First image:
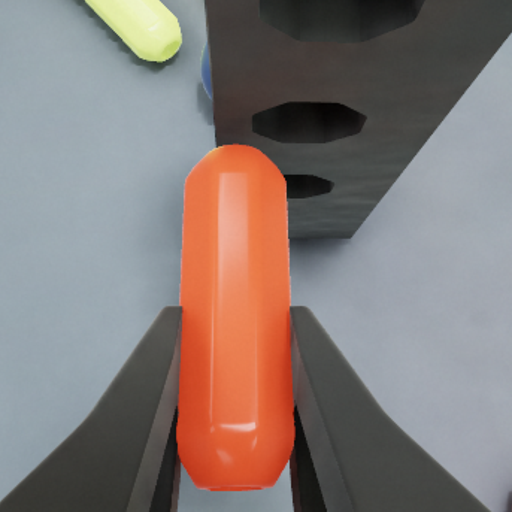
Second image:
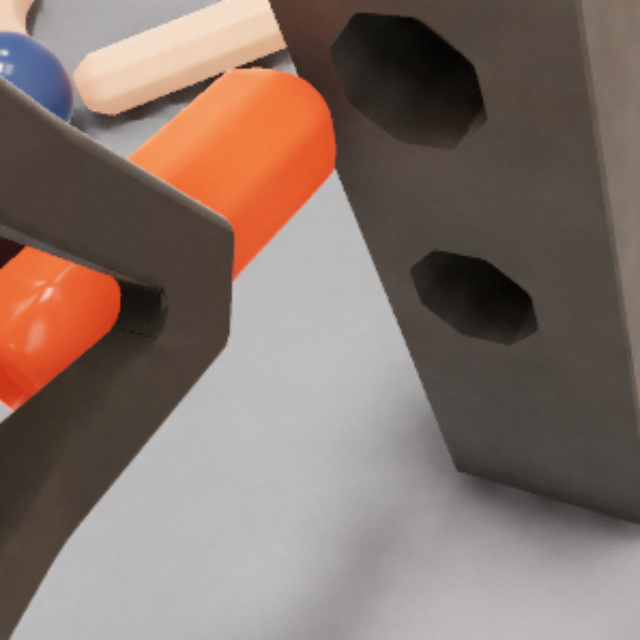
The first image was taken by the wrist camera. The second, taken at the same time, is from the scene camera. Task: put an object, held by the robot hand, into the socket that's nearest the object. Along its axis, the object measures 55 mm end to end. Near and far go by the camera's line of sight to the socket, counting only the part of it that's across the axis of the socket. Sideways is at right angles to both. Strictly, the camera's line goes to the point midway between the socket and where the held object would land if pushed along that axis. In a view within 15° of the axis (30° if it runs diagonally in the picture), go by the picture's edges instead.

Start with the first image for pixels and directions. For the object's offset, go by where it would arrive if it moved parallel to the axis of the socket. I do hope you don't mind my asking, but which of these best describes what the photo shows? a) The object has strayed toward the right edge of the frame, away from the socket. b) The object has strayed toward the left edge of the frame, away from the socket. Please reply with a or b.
b

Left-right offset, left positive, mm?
13 mm

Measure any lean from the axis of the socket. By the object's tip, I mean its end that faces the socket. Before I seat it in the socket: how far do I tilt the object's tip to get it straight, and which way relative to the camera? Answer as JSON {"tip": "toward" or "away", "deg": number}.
{"tip": "toward", "deg": 11}

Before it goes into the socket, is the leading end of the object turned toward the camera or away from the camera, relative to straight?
away
